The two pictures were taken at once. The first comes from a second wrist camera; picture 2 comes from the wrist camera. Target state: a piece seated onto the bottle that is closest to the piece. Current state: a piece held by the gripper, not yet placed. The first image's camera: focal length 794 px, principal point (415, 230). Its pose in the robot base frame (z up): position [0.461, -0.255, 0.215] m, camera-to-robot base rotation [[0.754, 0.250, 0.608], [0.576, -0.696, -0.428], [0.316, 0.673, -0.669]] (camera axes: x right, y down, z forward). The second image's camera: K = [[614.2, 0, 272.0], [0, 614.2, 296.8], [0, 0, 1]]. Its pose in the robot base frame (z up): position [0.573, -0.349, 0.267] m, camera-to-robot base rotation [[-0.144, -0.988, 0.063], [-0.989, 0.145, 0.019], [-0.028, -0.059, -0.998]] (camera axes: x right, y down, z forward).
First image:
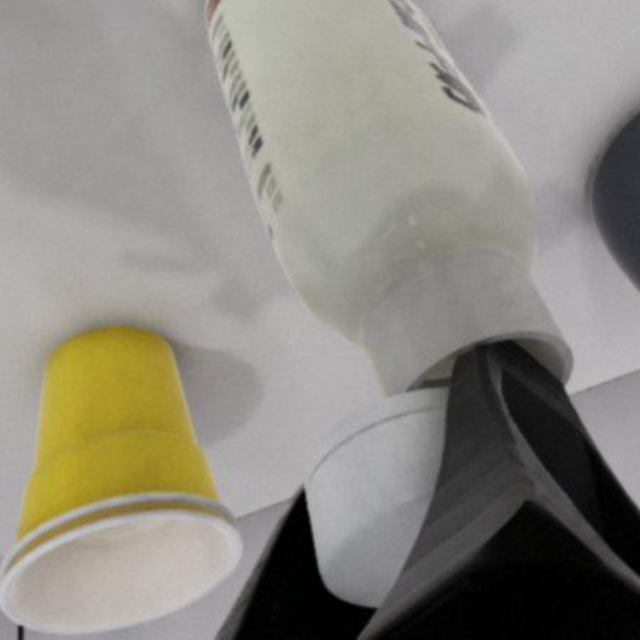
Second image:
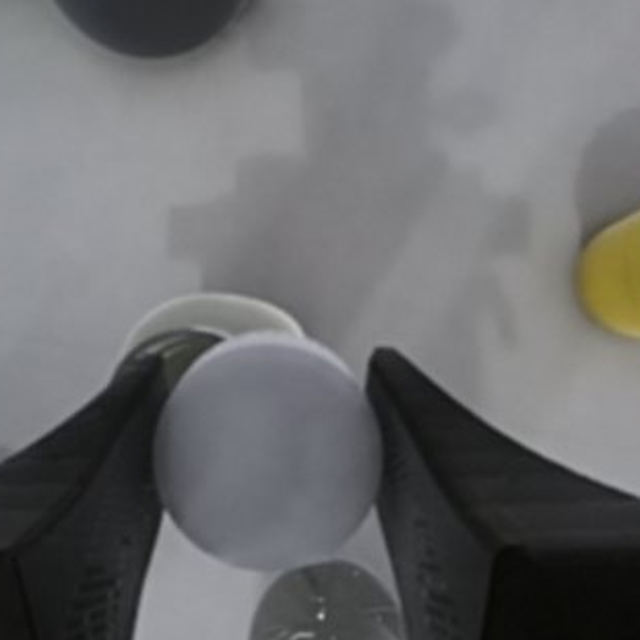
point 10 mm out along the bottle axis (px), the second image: (177, 420)
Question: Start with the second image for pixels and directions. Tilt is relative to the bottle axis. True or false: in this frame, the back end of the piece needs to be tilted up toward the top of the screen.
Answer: True
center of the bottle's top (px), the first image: (485, 394)
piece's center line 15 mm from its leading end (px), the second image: (267, 456)
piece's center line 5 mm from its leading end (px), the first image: (421, 484)
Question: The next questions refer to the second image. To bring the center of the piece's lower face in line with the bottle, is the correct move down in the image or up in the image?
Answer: up
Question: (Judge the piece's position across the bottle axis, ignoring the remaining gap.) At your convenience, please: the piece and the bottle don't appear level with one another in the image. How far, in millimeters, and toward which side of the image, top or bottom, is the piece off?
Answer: Toward the bottom, 3.1 mm
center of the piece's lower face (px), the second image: (269, 432)
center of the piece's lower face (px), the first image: (414, 459)
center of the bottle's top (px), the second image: (186, 413)
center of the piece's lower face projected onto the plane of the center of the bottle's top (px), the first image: (409, 445)
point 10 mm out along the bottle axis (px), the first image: (508, 444)
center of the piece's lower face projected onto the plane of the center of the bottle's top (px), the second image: (269, 429)
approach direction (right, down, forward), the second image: [0.03, 0.06, 1.00]
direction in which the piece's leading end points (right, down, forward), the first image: [-0.23, -0.64, 0.73]
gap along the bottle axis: 2.9 mm
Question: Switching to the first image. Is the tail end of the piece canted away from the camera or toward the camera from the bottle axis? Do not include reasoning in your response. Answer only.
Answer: toward
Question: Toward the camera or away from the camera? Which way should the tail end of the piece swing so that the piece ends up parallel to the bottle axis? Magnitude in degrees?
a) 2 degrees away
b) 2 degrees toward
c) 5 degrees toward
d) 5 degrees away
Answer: d
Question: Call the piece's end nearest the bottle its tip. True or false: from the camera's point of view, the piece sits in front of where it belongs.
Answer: False
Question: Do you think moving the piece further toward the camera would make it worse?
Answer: No
